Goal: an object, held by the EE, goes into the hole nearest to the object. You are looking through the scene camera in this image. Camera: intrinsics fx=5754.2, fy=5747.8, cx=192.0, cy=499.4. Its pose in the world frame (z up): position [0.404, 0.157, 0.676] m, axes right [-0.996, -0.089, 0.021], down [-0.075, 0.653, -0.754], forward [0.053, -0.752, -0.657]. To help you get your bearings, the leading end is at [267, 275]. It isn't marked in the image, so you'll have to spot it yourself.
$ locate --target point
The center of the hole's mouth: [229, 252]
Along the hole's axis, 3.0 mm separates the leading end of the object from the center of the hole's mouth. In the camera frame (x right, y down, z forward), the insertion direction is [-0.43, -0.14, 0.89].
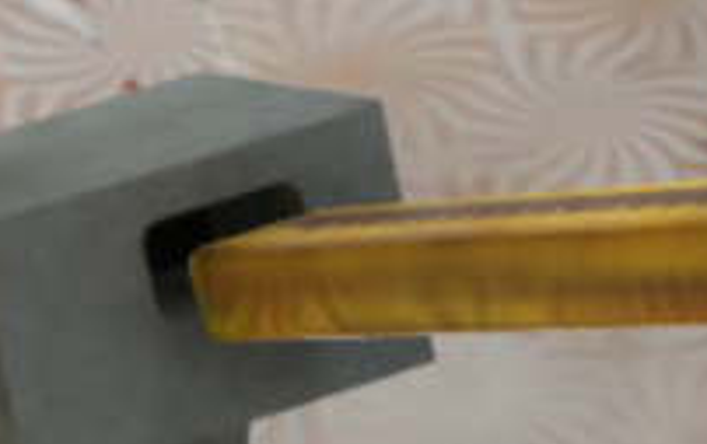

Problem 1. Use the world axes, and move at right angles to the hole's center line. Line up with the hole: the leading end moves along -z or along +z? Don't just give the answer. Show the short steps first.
Move toward the bottom of the picture ≈ -1.2 mm, along [0.15, 0.62, -0.77]
Move to the far side ≈ -2.3 mm, along [-0.86, -0.30, -0.41]
z: -1.2 × -0.77 + -2.3 × -0.41 = 1.9 mm
Final answer: +z
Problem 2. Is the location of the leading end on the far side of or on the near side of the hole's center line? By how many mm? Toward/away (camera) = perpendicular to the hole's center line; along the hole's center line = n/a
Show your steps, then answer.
Leading end at [267, 275], hole at [229, 252]
Gap along the axis ≈ 3.0 mm
Pushed straight in, it lands at [251, 271]
Its miss has a component of 25.4 px to the far side
Scale that way ≈ 11.03 px/mm
Offset = 25.4 / 11.03 = 2.3 mm
Final answer: 2.3 mm to the far side
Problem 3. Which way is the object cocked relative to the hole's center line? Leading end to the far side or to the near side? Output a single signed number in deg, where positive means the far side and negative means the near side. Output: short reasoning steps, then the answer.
Leading end at [267, 275]
50 mm back along its center line: [554, 260]
If it were straight, that would be at [568, 344]
The difference has a component of 29.3 px to the near side
At about 11.93 px/mm, that's 29.3 / 11.93 = 2.5 mm
Its back end leans asin(2.5 / 50) = 3° that way, so its leading end points to the far side
Final answer: 3
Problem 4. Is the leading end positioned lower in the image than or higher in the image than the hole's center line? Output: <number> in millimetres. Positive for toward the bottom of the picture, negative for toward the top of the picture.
1.2
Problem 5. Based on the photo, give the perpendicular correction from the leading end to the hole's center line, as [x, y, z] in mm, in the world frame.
[1.8, -0.1, 1.9]
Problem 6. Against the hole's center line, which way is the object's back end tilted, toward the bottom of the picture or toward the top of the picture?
Up
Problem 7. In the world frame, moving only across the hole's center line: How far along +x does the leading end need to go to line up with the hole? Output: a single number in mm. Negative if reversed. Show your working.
Move toward the bottom of the picture ≈ -1.2 mm, along [0.15, 0.62, -0.77]
Move to the far side ≈ -2.3 mm, along [-0.86, -0.30, -0.41]
x: -1.2 × 0.15 + -2.3 × -0.86 = 1.8 mm
Final answer: 1.8
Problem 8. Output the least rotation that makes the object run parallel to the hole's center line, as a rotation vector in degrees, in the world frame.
[-6, -4, -1]
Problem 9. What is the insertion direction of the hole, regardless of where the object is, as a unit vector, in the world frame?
[0.48, -0.72, -0.49]
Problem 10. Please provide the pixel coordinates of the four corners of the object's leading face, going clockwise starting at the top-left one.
[179, 252], [329, 205], [354, 298], [205, 346]
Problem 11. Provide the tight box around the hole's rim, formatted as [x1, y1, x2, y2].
[138, 176, 319, 327]
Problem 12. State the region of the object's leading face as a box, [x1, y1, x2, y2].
[179, 205, 354, 346]
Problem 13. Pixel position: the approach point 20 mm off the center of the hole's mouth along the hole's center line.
[340, 276]
